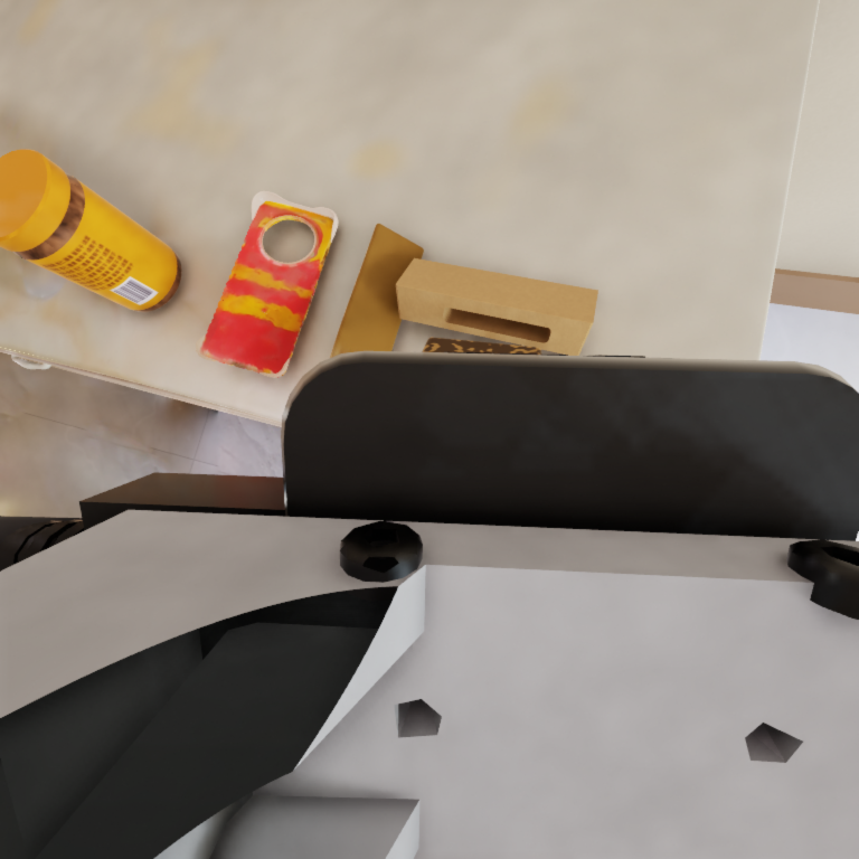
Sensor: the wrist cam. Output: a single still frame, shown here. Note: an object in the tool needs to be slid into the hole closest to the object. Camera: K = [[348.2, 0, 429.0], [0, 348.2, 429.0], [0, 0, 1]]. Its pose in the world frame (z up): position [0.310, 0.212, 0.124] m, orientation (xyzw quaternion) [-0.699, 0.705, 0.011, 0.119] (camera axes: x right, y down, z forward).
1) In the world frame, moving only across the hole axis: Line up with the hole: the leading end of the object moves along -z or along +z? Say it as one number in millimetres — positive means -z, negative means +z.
+0.2

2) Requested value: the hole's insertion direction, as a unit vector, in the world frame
[0.85, -0.26, -0.46]

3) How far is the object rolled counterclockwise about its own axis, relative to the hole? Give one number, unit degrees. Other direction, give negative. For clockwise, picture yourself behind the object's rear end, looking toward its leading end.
+4

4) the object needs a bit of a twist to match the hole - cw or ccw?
cw

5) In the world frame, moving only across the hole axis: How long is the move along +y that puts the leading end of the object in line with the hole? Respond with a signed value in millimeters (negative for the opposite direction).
-1.6

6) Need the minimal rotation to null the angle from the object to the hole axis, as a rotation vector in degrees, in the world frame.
[-6, -10, -6]

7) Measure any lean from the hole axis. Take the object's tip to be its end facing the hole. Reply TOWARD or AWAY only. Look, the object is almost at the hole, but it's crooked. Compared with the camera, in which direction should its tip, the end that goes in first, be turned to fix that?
TOWARD

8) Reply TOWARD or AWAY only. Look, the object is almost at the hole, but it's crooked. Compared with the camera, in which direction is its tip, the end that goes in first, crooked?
AWAY

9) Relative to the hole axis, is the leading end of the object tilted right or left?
left

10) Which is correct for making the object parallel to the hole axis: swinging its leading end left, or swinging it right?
right

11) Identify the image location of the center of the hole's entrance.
(494, 325)

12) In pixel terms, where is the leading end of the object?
(483, 347)

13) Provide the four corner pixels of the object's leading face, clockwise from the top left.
(429, 335), (541, 346), (538, 360), (429, 349)

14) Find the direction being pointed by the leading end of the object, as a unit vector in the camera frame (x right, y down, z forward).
[0.24, -0.68, 0.69]

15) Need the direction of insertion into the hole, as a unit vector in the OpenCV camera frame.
[0.34, -0.78, 0.53]

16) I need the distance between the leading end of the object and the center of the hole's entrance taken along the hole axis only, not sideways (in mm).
26.3

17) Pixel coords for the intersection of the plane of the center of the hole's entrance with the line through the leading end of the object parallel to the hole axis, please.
(492, 324)

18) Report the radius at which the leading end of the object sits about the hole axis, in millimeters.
1.7
